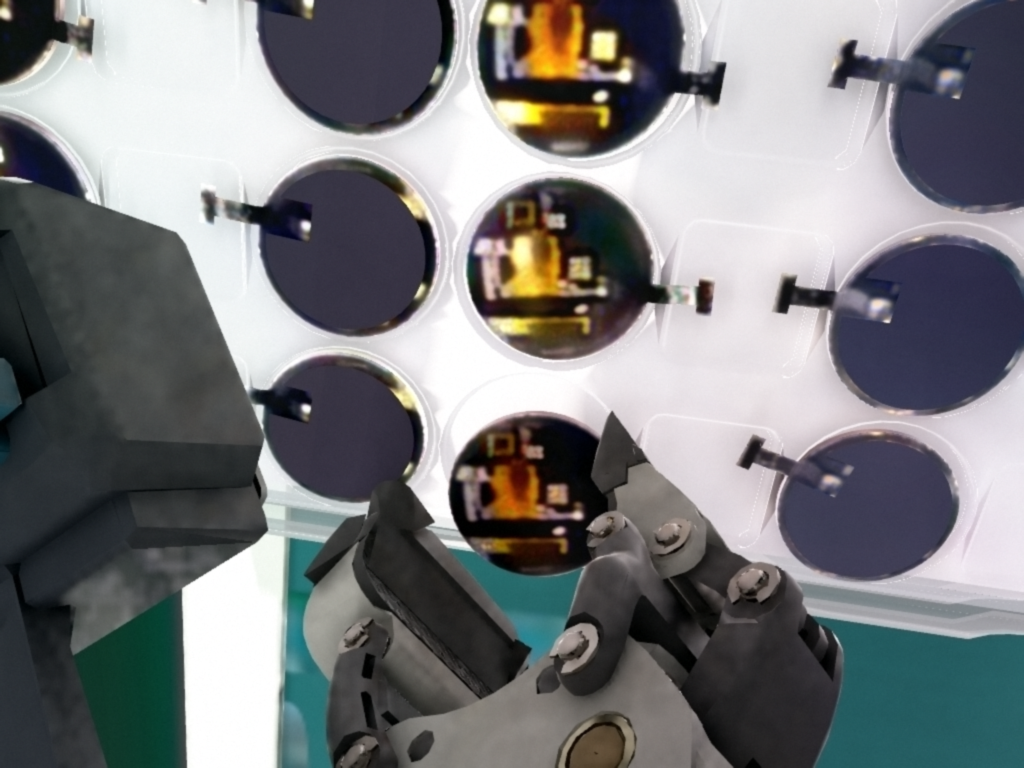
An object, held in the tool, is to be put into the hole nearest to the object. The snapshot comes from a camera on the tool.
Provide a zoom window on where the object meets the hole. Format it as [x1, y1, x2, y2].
[360, 350, 690, 680]
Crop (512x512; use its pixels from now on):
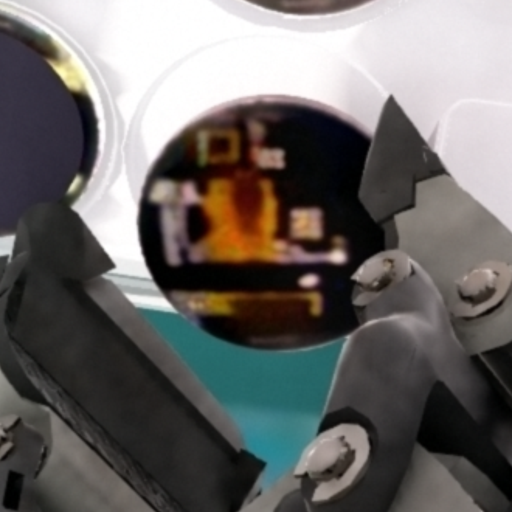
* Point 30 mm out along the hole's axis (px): [251, 263]
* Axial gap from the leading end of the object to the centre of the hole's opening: 11.8 mm
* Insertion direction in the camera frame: [0.11, -0.40, 0.91]
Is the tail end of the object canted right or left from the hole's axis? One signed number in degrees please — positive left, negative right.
-0.3
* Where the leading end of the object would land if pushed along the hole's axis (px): [281, 187]
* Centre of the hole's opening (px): [268, 168]
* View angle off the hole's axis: 29.2°
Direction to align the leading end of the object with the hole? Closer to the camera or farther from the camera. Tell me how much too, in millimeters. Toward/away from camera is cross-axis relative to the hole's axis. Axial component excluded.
3.3 mm closer
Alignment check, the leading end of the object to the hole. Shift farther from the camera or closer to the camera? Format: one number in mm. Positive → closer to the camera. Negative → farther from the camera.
3.3
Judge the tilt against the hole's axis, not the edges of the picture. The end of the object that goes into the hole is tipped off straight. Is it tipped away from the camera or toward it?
away
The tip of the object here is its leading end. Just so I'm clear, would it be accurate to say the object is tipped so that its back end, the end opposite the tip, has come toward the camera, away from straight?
Yes
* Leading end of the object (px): [275, 222]
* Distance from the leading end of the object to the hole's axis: 4.3 mm
